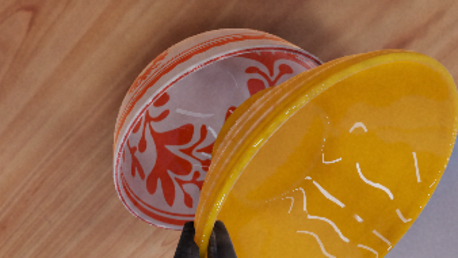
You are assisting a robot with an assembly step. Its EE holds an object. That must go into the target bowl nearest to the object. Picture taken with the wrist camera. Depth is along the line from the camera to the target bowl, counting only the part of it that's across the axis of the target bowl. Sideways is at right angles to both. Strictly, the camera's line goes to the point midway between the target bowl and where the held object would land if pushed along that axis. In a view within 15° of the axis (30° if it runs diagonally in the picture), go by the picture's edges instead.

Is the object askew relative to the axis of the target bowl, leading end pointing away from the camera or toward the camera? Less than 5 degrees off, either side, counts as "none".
none
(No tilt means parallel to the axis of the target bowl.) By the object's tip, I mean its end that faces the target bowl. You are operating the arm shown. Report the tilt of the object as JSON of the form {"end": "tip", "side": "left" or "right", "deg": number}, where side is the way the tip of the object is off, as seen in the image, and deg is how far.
{"end": "tip", "side": "left", "deg": 12}
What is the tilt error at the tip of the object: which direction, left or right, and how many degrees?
Left, 12°
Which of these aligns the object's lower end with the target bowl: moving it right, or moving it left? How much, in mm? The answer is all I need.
Left, 14.5 mm
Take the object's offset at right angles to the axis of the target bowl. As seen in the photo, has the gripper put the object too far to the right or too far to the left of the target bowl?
It has put it too far to the right.
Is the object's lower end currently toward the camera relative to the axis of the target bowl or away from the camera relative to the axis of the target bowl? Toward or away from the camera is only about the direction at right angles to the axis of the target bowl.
Toward
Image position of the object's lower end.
[263, 141]
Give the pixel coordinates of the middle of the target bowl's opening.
[232, 151]
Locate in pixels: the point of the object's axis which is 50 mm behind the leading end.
[339, 207]
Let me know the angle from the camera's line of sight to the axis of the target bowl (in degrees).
51 degrees
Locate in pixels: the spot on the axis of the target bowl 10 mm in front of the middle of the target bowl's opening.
[240, 165]
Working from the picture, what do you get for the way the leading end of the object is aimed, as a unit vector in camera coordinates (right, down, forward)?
[-0.53, -0.57, 0.63]
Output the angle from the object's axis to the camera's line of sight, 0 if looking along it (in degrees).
51 degrees
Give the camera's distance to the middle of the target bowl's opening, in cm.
27.5 cm
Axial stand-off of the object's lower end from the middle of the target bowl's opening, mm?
14.1 mm
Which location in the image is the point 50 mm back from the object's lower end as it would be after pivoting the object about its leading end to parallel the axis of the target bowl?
[317, 226]
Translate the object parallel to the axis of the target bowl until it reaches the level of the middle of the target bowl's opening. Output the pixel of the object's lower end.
[250, 121]
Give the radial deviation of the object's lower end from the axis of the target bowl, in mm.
18.6 mm
